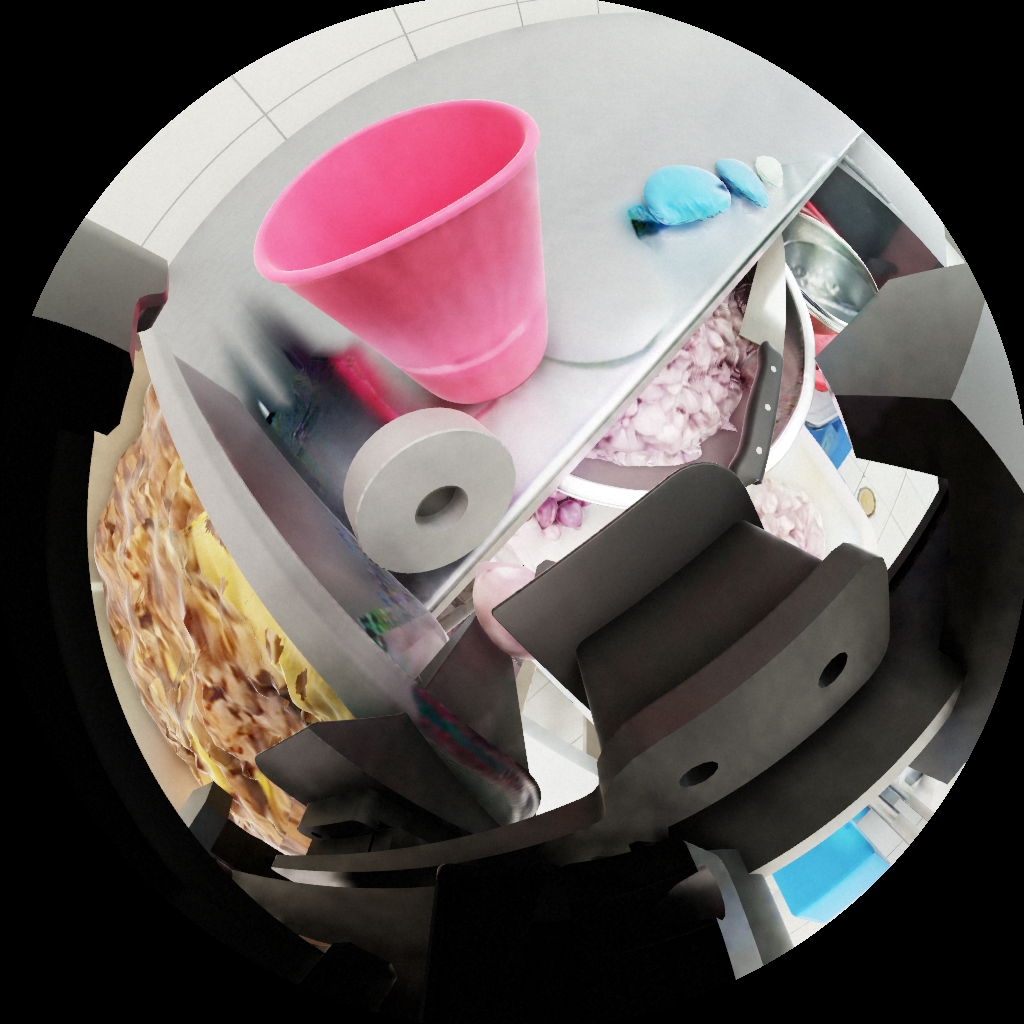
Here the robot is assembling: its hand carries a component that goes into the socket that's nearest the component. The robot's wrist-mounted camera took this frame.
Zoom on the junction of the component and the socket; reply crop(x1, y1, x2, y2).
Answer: crop(390, 450, 550, 610)
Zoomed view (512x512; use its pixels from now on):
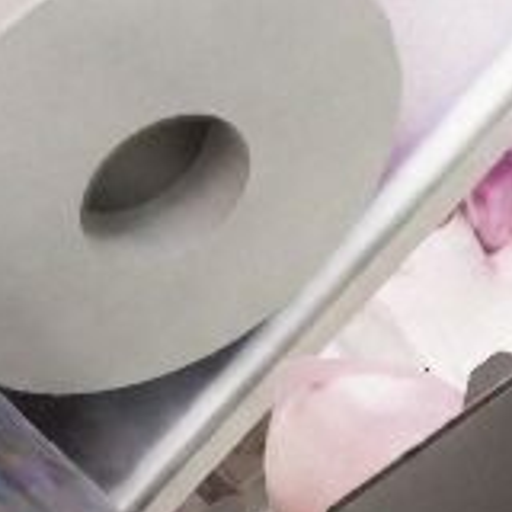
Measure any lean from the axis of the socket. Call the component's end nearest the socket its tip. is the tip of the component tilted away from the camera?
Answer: no
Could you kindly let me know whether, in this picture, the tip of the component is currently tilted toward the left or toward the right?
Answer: The tip is tilted toward the left.
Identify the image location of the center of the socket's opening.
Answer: (167, 192)
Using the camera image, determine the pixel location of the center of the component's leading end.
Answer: (291, 367)
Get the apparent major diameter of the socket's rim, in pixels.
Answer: 188 px
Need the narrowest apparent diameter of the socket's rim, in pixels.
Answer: 127 px
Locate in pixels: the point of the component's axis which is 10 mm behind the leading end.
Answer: (353, 443)
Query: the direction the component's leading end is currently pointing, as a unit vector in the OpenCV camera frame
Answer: [-0.61, -0.64, 0.46]
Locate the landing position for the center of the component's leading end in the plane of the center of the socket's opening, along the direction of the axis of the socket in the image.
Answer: (166, 195)
